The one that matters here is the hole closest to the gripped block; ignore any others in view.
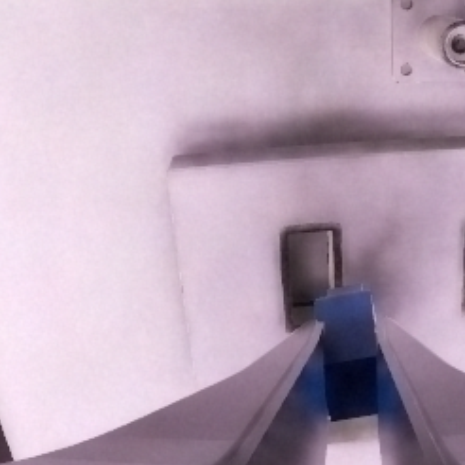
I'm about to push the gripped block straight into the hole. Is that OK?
No. Tilt the gripped block's tail end 6 deg to the right and 13 deg further from the camera, pivoting on its leading end. Roll it 9 deg clockwise, as seen from its tail end. Shift the gripped block 5 mm to the left and 9 mm nearer to the camera. Then slide it straight in.
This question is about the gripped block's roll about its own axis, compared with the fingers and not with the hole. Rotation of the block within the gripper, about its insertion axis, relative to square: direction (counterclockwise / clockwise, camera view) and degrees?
counterclockwise, 9°
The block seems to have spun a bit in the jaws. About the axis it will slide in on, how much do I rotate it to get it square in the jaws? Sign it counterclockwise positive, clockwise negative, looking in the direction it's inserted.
-9°
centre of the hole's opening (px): (312, 280)
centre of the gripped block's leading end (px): (353, 332)
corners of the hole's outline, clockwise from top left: (286, 233), (332, 229), (336, 324), (293, 328)
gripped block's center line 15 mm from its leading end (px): (353, 362)
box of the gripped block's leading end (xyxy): [326, 282, 378, 379]
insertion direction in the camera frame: [-0.13, -0.39, 0.91]
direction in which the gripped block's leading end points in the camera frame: [0.03, -0.21, 0.98]
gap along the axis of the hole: 7 mm
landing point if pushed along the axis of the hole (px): (347, 313)
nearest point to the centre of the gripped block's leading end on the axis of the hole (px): (316, 298)
